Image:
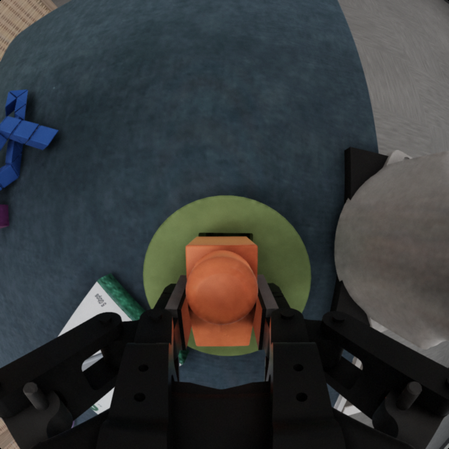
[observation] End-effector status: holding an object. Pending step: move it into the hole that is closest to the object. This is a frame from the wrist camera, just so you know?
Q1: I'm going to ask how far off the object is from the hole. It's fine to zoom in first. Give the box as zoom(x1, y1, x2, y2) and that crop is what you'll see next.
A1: zoom(150, 220, 330, 400)
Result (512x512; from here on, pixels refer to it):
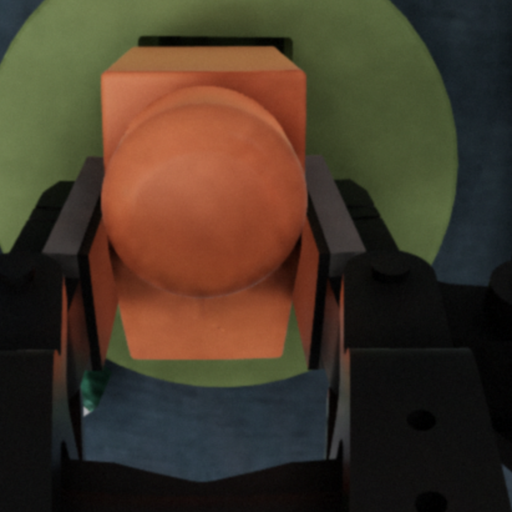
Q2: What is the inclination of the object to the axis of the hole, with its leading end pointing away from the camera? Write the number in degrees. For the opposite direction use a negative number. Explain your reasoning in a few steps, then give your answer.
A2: Leading end at (205, 191)
50 mm back along its center line: (201, 305)
If it were straight, that would be at (181, 299)
The difference has a component of 2.2 px further from the camera
At about 6.01 px/mm, that's 2.2 / 6.01 = 0.4 mm
Its back end leans asin(0.4 / 50) = 0° that way
So: 0
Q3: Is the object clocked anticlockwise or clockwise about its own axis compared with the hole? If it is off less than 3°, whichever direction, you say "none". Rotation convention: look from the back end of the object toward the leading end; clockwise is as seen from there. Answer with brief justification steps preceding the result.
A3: Across its leading end, its midline runs from (134, 191) to (277, 190)
Matched to the hole, that would run from (134, 190) to (277, 191)
So it's rolled about 1° anticlockwise
So: none
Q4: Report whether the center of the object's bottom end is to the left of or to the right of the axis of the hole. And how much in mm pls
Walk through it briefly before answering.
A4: Leading end at (205, 191), hole at (214, 184)
Gap along the axis ≈ 4.1 mm
Pushed straight in, it lands at (207, 186)
Its miss has a component of 6.6 px to the left
Scale that way ≈ 4.48 px/mm
Offset = 6.6 / 4.48 = 1.5 mm
So: 1.5 mm left
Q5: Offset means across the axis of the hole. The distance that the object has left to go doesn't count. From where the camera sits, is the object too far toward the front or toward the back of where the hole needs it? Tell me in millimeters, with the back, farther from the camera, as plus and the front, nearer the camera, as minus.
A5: +0.9 mm
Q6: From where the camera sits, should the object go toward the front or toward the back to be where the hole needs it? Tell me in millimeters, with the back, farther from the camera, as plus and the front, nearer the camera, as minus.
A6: -0.9 mm
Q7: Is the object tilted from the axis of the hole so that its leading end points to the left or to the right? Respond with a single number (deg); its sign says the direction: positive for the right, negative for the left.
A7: -3
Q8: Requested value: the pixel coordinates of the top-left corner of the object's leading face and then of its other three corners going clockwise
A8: (129, 46), (278, 45), (274, 315), (140, 316)
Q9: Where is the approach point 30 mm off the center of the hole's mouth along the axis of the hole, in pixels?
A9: (204, 234)
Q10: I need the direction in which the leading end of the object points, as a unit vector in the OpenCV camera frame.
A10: [0.00, -0.05, 1.00]
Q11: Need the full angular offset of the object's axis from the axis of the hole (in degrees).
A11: 3
